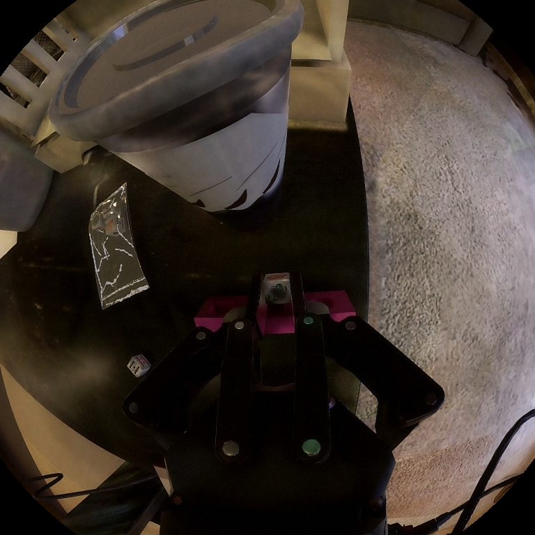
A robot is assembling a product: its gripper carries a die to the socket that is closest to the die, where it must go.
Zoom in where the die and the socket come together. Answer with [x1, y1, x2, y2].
[220, 260, 320, 360]
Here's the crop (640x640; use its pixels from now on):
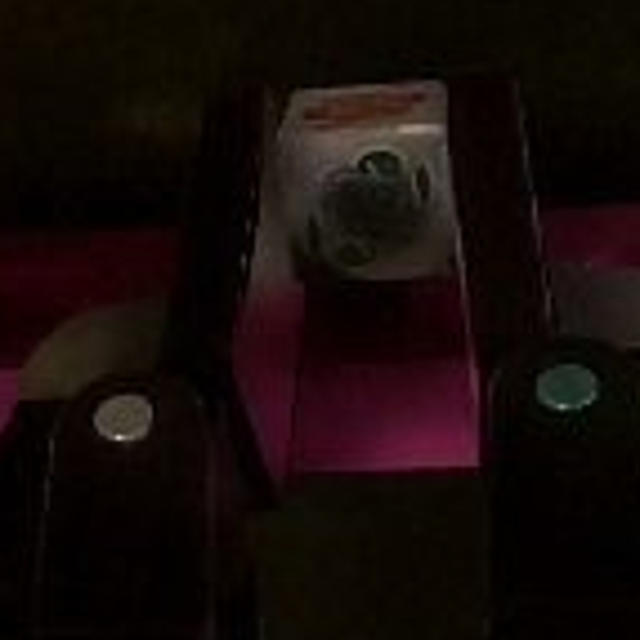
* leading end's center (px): (379, 251)
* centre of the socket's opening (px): (326, 296)
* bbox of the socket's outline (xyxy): [235, 253, 409, 342]
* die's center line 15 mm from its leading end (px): (366, 109)
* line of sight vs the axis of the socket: 61°
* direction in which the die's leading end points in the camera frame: [0.10, 0.96, 0.25]
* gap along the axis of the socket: 8.5 mm
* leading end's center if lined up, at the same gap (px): (319, 226)
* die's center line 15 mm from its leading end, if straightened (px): (368, 113)
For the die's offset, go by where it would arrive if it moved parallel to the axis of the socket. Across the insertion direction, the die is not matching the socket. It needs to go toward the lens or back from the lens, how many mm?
Back from the lens, 6.8 mm.
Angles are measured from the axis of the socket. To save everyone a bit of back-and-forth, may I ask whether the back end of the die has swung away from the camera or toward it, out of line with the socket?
Away
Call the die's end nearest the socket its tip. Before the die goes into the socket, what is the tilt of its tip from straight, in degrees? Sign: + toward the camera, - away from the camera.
+5°
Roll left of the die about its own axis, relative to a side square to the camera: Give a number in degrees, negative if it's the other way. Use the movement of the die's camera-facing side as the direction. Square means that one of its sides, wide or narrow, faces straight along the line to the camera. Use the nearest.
4
